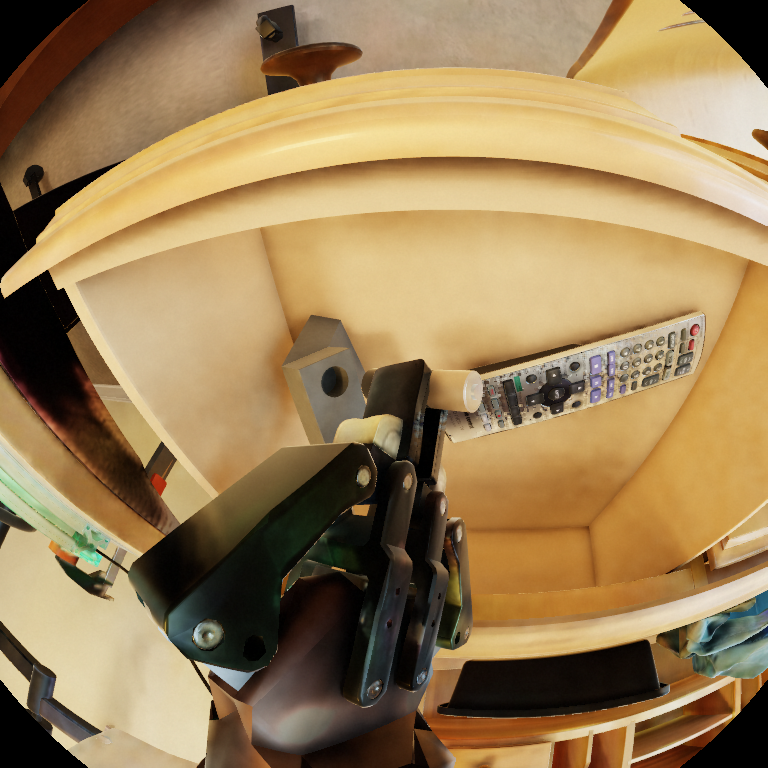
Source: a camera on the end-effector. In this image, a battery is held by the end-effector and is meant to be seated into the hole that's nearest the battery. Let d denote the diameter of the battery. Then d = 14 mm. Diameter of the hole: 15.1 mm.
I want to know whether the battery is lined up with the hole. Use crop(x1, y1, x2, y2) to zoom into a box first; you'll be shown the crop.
crop(290, 270, 490, 470)
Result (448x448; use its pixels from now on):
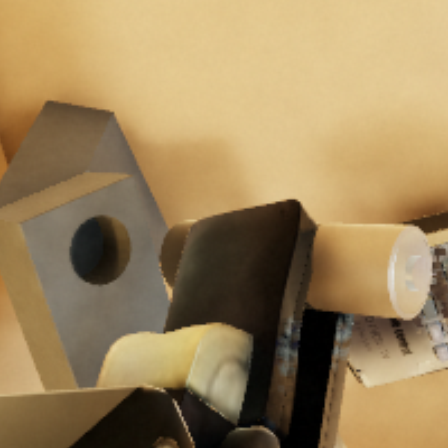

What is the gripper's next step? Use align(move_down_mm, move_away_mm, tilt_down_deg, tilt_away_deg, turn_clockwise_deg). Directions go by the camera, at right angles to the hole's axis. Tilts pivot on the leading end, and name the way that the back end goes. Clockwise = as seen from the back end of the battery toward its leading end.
align(2.0, -3.3, 5, -8, 0)

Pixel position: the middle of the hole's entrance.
[101, 250]

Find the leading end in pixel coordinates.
[185, 257]

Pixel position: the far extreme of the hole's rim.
[130, 256]

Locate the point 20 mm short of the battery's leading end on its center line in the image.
[268, 263]

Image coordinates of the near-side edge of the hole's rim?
[70, 244]

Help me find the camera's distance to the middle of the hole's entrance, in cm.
16.2 cm

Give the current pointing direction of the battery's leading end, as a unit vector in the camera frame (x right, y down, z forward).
[-0.73, -0.05, 0.68]

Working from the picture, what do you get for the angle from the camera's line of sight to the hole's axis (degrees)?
30°

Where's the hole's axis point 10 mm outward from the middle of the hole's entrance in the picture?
[125, 255]

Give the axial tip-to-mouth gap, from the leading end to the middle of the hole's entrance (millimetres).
25.9 mm

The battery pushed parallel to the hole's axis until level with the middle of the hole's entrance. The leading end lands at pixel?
[115, 243]

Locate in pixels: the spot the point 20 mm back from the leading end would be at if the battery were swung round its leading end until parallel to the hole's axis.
[255, 270]
